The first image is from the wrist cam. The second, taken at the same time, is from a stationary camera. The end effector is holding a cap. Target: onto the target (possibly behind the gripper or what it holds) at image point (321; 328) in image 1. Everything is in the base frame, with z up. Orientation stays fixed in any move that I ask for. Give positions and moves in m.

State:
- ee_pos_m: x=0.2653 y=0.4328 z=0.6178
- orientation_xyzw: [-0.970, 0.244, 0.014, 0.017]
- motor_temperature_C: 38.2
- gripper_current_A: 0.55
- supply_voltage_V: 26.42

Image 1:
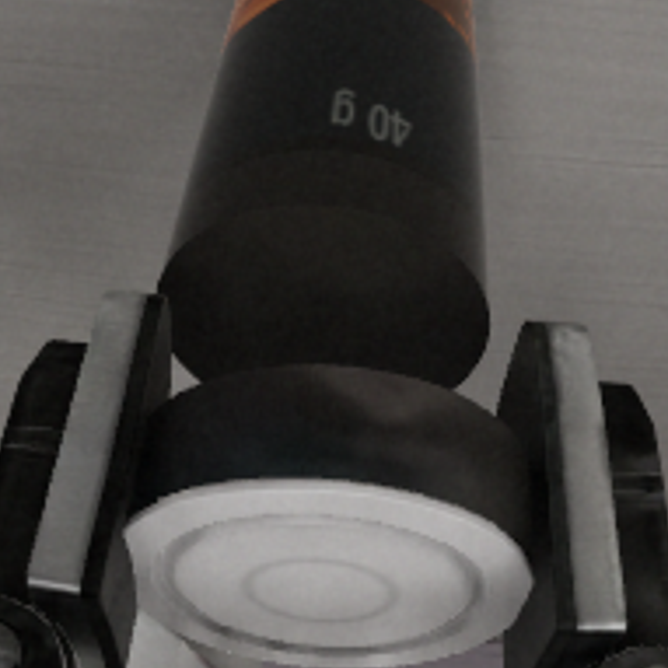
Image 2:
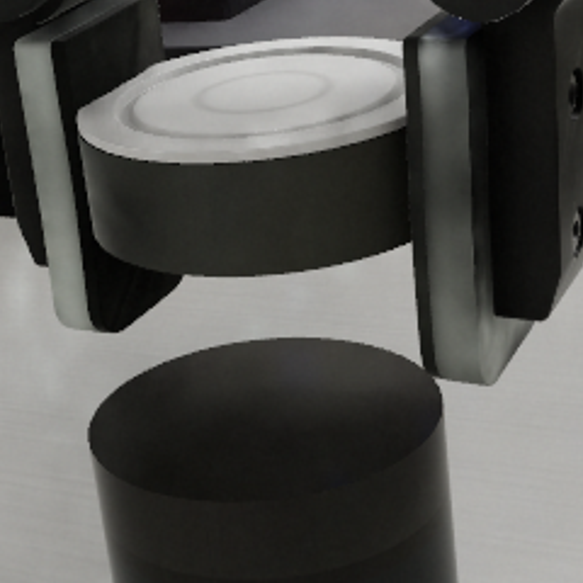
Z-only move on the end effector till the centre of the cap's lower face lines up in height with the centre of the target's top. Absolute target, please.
x=0.2653 y=0.4328 z=0.5938
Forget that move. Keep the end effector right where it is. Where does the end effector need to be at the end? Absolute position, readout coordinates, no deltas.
x=0.2653 y=0.4328 z=0.6178
